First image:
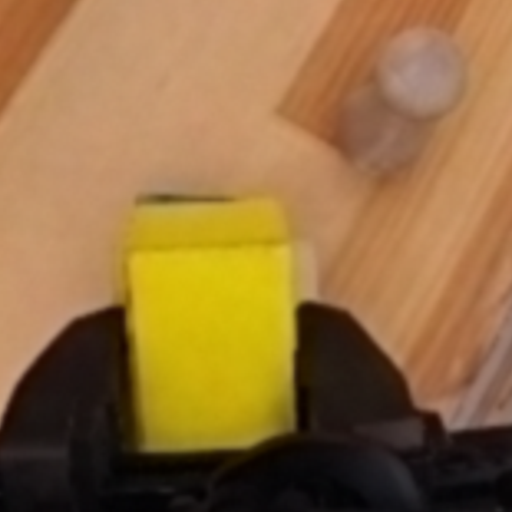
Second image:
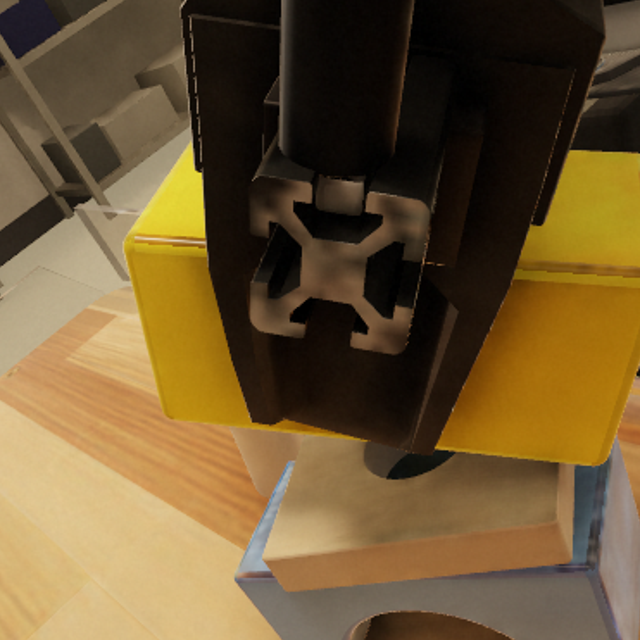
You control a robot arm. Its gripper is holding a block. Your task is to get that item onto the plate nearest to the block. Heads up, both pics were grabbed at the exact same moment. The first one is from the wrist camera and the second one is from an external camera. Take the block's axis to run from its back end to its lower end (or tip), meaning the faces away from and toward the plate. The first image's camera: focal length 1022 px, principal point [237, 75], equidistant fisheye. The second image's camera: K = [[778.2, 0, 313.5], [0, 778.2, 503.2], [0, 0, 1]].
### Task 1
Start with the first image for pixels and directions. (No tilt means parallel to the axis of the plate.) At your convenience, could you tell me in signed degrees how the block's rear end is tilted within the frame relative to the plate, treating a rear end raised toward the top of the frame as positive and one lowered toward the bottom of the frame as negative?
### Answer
-24°
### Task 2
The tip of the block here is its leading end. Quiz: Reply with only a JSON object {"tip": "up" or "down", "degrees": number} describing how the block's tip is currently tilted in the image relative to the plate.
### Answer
{"tip": "up", "degrees": 24}
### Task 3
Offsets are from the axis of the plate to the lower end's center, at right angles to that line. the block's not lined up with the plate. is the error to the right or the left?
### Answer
to the left
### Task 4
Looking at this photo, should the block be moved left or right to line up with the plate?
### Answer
It should be moved right.
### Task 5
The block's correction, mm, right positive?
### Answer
0.7 mm
